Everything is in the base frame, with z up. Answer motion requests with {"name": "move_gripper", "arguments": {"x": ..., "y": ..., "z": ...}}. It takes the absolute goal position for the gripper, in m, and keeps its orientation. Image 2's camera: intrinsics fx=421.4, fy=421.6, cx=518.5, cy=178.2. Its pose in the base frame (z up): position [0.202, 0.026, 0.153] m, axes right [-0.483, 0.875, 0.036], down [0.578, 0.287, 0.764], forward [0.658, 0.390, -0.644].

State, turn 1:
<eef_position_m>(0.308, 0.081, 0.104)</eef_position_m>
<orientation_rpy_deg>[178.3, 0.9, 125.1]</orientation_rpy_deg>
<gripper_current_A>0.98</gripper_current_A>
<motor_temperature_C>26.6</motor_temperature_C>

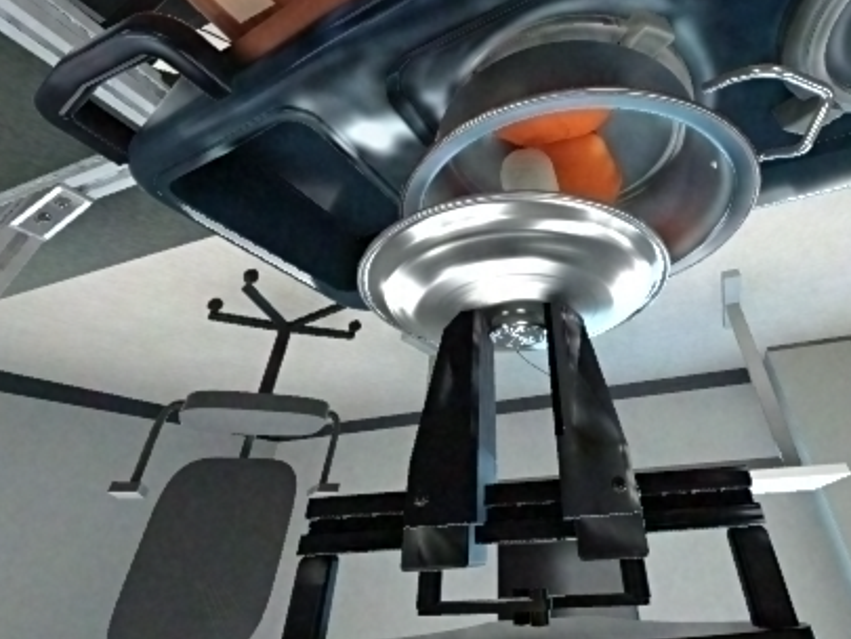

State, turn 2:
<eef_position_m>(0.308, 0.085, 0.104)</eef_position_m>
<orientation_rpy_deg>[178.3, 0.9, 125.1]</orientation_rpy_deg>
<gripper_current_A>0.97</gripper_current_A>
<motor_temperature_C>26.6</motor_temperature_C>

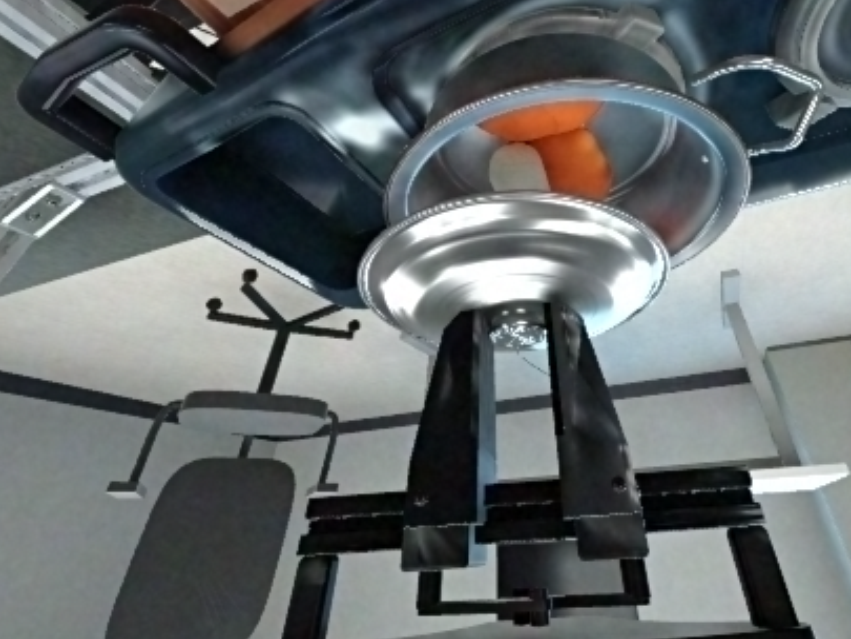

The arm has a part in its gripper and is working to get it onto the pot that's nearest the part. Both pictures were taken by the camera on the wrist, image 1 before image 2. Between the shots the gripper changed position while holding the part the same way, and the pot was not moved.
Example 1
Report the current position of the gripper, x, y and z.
(0.308, 0.085, 0.104)
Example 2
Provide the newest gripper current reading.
0.97 A
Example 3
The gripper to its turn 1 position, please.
{"name": "move_gripper", "arguments": {"x": 0.308, "y": 0.081, "z": 0.104}}
